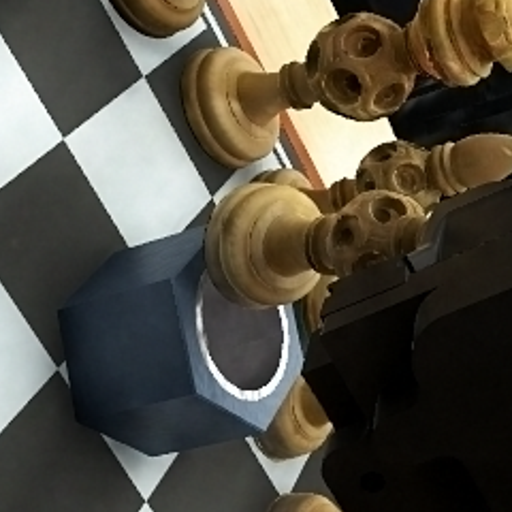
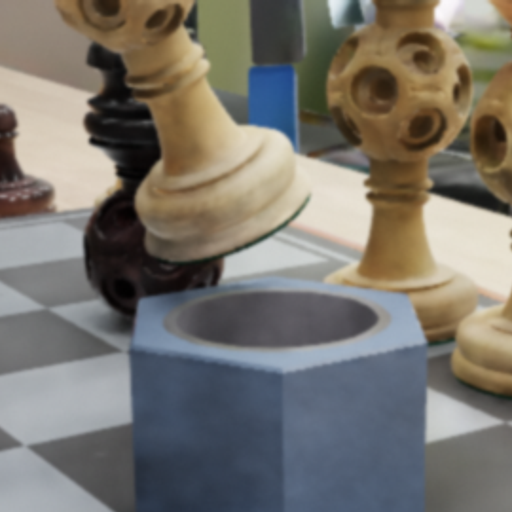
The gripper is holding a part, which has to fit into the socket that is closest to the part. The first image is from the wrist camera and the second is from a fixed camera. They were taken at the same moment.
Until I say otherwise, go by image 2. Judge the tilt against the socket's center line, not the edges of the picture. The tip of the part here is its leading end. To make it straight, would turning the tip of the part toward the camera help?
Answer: Yes
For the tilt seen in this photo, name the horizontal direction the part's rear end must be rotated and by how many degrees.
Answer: Right, 20°
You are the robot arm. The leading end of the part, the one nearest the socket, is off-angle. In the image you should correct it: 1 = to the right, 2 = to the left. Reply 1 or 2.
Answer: 2
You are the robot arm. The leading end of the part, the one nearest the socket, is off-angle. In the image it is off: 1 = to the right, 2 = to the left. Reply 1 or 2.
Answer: 1
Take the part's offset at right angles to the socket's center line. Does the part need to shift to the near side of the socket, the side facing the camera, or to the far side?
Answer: near
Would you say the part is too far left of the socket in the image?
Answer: Yes
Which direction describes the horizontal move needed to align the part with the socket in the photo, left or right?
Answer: Right
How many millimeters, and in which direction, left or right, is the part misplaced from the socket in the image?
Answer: 7.1 mm, left
